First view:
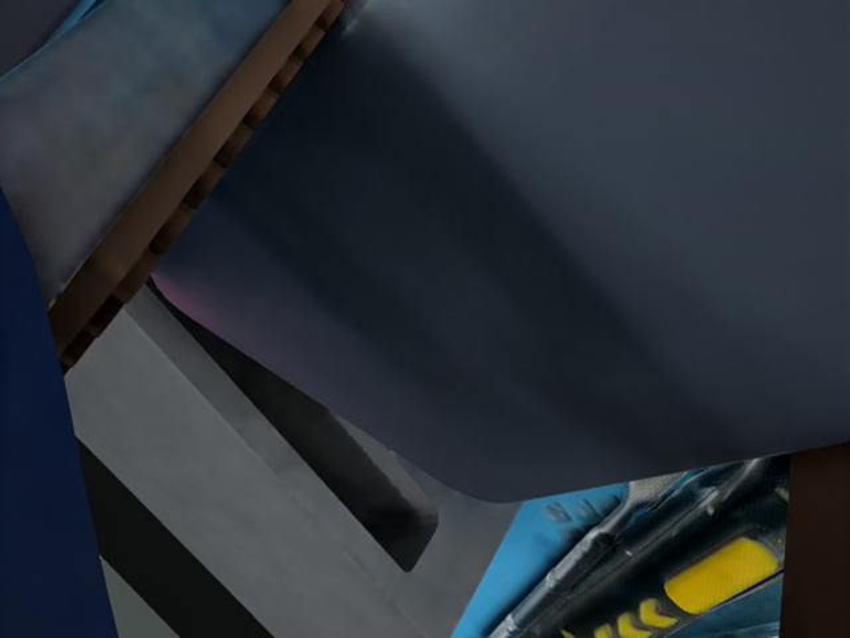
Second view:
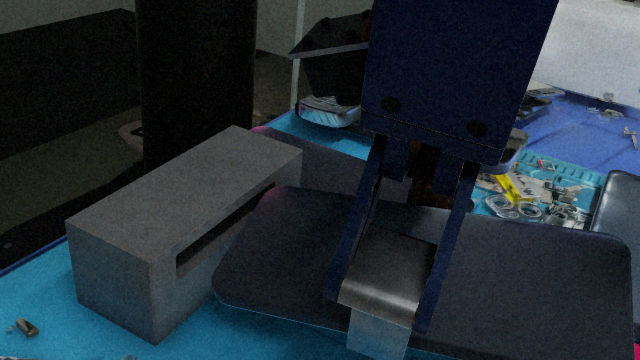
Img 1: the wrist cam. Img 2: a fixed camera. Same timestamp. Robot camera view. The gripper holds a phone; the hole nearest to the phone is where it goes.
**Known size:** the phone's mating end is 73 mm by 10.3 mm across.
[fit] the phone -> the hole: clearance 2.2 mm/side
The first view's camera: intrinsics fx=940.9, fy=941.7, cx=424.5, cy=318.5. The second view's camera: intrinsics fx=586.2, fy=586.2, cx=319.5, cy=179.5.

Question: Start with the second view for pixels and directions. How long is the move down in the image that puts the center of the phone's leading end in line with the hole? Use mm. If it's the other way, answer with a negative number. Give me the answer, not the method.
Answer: -3
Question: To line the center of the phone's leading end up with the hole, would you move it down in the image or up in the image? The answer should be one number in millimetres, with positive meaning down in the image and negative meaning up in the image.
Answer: -3
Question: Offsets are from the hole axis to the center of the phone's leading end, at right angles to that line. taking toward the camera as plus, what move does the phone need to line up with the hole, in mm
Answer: +1 mm
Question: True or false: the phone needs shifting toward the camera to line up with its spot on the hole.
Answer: True
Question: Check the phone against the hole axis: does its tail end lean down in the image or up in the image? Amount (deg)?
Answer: Up, 11.9 degrees
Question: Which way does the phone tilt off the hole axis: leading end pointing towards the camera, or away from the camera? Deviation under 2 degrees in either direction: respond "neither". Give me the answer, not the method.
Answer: neither
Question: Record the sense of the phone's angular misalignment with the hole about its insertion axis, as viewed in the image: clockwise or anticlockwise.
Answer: anticlockwise
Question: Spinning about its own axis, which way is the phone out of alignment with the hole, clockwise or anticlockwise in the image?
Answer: It's out anticlockwise.
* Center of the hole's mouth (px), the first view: (295, 396)
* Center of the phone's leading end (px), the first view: (330, 381)
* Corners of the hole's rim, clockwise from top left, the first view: (115, 250), (173, 201), (444, 516), (408, 576)
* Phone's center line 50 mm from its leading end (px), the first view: (485, 299)
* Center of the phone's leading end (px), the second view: (241, 237)
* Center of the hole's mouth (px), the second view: (230, 226)
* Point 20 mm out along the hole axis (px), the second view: (265, 241)
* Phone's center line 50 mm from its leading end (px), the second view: (339, 255)
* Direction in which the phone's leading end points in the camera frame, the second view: [-0.93, -0.13, 0.34]
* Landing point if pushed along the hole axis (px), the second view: (229, 232)
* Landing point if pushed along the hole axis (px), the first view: (307, 389)
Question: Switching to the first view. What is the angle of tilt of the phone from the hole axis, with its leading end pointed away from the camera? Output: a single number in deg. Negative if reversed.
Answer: 11.3
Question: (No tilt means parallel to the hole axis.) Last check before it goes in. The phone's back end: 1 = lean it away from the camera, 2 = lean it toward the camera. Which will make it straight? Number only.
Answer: 1
